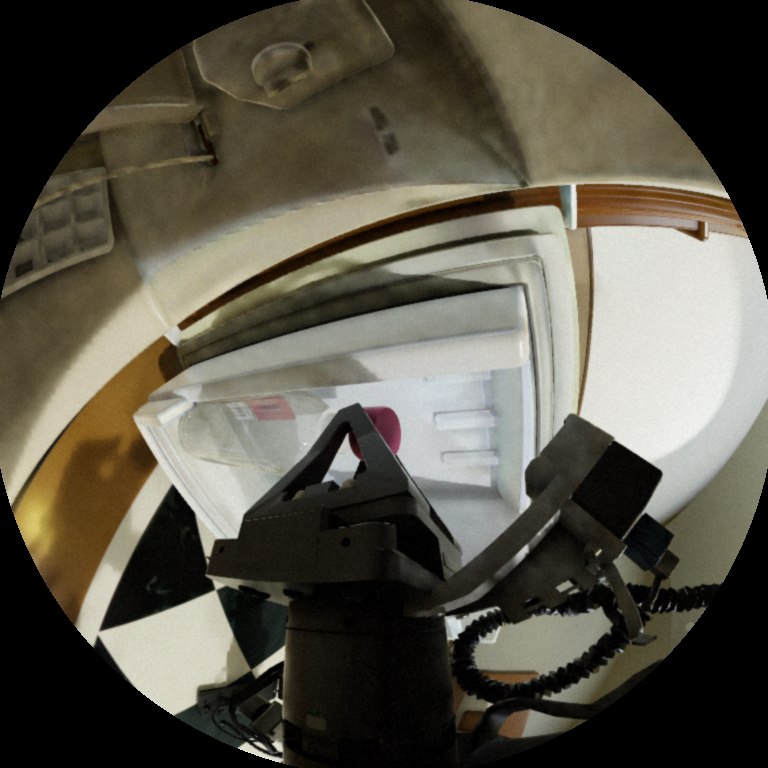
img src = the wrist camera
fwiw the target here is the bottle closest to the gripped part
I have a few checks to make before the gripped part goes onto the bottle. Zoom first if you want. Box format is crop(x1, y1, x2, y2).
crop(300, 390, 400, 490)
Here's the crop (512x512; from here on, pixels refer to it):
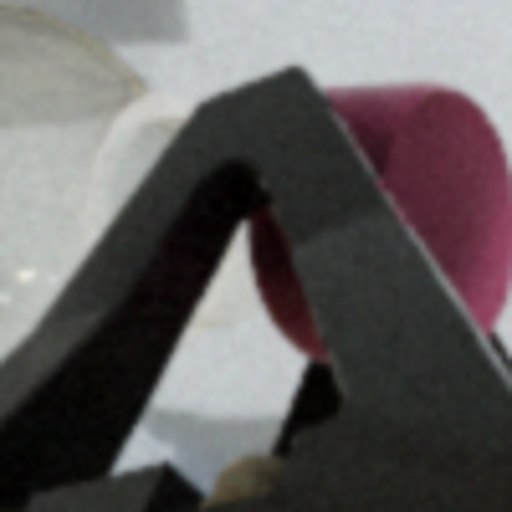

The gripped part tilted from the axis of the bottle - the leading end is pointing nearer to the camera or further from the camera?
Further

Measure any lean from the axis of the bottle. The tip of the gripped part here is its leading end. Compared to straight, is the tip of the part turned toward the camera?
No
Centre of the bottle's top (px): (227, 222)
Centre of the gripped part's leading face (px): (331, 225)
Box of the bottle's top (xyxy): [165, 116, 281, 328]
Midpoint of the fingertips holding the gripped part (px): (338, 193)
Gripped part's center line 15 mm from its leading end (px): (446, 223)
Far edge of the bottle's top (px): (282, 222)
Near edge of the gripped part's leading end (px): (243, 226)
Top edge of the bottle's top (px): (226, 116)
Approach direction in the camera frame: [-0.90, 0.10, 0.41]
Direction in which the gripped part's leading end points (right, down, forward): [-0.85, 0.11, 0.51]
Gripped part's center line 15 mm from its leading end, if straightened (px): (453, 223)
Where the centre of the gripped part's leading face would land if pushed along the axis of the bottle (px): (218, 226)
